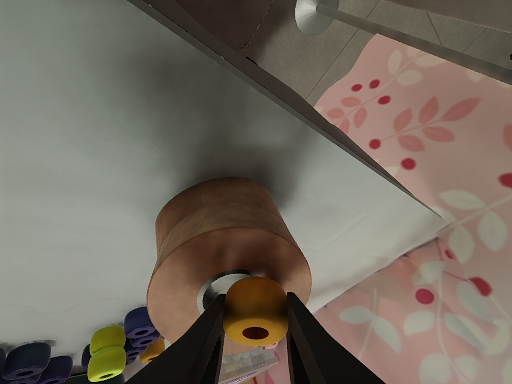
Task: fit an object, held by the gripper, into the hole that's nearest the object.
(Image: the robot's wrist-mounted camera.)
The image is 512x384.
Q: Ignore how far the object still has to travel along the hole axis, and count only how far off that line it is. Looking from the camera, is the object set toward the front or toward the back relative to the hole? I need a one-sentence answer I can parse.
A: It is set toward the front.
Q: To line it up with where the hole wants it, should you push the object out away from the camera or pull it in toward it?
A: Push out
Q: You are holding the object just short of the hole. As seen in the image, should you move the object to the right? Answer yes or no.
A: No
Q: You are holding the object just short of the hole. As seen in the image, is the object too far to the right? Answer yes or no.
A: Yes
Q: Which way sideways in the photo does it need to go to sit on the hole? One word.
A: left
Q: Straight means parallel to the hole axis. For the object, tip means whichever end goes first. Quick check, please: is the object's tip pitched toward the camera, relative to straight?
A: Yes
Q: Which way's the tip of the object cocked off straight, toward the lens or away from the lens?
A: Toward
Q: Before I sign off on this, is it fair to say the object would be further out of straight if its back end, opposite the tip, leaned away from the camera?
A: Yes
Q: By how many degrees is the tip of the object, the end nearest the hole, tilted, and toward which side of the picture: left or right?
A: 13° to the right
